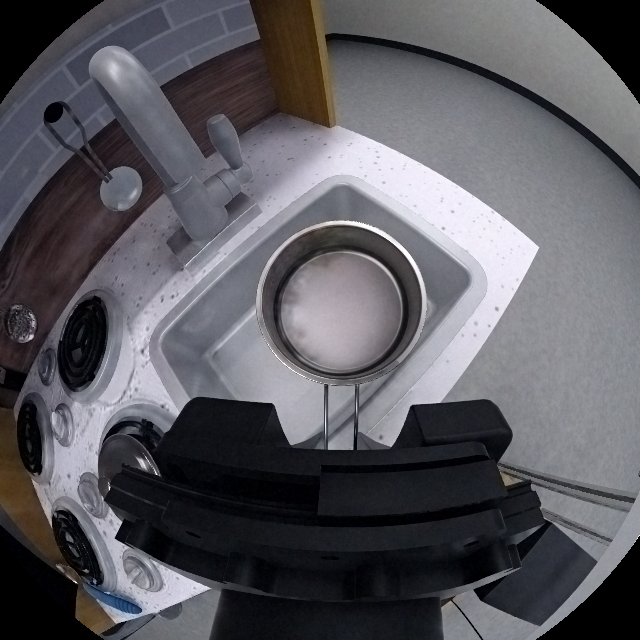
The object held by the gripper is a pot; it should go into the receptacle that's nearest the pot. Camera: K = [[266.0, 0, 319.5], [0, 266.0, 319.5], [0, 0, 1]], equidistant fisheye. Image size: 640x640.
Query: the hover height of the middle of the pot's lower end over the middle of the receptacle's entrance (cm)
1.90 cm
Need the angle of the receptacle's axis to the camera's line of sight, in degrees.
23.3°
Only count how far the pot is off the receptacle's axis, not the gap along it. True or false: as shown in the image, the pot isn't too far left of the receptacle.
True
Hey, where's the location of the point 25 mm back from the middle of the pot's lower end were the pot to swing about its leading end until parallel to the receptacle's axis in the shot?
[338, 292]
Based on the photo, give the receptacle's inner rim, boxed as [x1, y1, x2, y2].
[154, 179, 478, 496]
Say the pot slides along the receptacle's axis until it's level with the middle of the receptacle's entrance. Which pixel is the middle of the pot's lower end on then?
[342, 317]
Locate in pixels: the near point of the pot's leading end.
[362, 371]
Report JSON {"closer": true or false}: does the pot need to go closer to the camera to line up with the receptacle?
{"closer": false}
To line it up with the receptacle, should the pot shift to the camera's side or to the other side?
the other side
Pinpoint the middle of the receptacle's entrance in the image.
[306, 309]
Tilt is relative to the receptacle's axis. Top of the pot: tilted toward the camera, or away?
Toward
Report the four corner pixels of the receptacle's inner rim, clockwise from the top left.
[154, 342], [340, 179], [478, 276], [261, 496]
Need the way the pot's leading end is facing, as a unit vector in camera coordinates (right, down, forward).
[0.07, 0.19, 0.98]
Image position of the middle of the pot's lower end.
[341, 308]
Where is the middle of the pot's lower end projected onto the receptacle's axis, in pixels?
[301, 299]
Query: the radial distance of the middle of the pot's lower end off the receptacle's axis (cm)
2.80 cm
